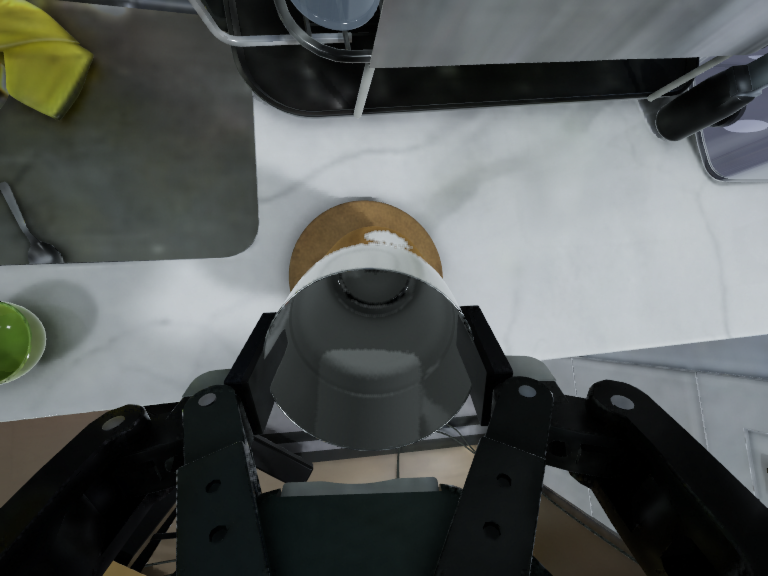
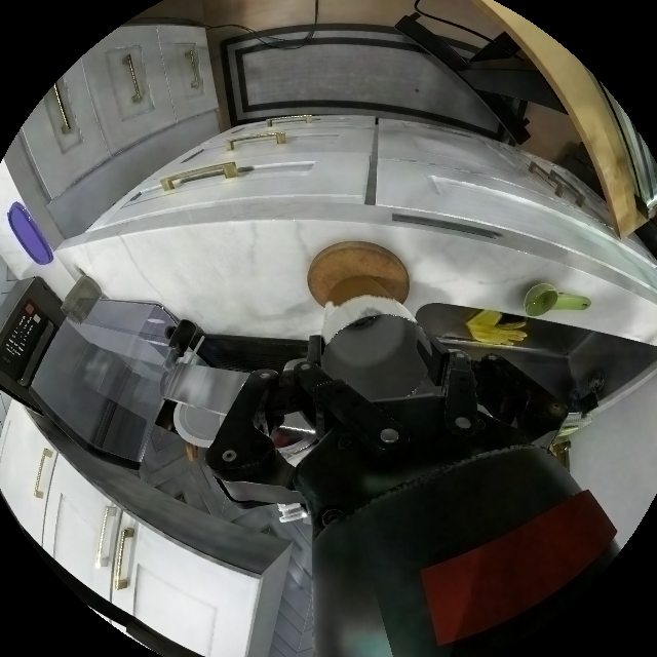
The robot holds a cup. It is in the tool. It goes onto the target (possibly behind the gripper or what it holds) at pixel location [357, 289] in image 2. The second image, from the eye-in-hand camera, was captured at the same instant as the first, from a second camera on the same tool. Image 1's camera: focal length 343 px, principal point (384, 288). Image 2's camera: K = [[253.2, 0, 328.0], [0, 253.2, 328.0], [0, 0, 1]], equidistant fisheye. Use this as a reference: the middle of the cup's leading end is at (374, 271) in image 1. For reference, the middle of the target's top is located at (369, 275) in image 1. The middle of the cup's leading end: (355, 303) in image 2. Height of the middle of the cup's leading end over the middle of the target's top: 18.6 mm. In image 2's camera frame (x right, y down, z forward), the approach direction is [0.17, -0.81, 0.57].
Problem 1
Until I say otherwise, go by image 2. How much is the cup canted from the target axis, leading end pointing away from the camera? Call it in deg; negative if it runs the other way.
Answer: 28

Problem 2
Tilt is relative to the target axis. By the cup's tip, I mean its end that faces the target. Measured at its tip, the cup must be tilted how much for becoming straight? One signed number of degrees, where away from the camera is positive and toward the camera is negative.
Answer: -28°

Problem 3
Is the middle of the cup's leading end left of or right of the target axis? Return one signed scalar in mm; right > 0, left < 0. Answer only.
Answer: 0

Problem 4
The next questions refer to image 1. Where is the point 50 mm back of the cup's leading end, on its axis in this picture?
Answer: (373, 306)

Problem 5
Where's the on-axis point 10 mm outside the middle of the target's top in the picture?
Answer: (372, 273)

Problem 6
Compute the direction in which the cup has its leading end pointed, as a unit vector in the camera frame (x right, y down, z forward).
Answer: [-0.01, -0.36, 0.93]

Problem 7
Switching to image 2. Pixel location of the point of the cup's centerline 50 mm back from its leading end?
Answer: (364, 328)

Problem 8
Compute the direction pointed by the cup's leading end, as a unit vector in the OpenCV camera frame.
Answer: [-0.04, -0.47, 0.88]

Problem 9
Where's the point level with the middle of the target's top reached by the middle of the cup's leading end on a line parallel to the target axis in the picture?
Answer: (357, 288)

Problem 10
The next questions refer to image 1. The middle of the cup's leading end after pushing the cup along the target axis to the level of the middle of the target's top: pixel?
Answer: (369, 275)

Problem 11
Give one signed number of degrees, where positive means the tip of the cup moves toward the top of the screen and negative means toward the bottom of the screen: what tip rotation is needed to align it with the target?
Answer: -27

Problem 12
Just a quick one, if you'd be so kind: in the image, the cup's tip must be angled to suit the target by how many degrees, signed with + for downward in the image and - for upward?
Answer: +27°
